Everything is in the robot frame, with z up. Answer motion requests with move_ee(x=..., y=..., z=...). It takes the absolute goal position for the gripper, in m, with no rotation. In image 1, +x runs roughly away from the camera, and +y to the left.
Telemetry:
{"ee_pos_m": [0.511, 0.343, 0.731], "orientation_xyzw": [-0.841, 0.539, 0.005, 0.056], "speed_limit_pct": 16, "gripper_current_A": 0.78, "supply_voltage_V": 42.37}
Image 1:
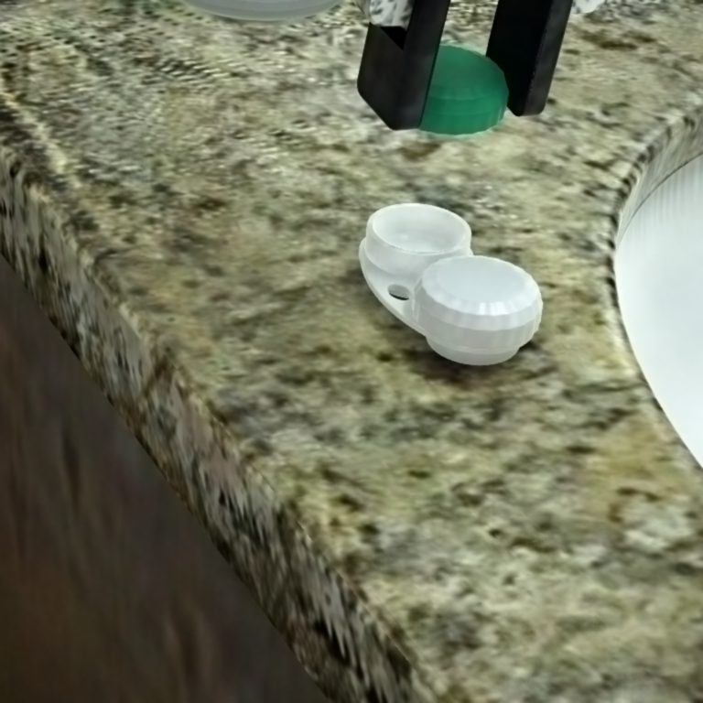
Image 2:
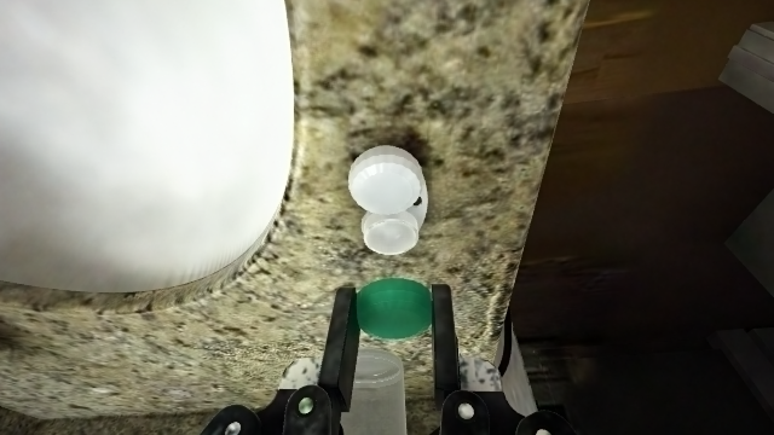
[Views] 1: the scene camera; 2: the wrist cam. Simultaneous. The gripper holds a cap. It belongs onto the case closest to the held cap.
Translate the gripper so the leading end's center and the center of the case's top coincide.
move_ee(x=0.515, y=0.345, z=0.693)
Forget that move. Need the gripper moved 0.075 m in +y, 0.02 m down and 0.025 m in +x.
move_ee(x=0.536, y=0.418, z=0.711)
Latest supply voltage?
42.37 V
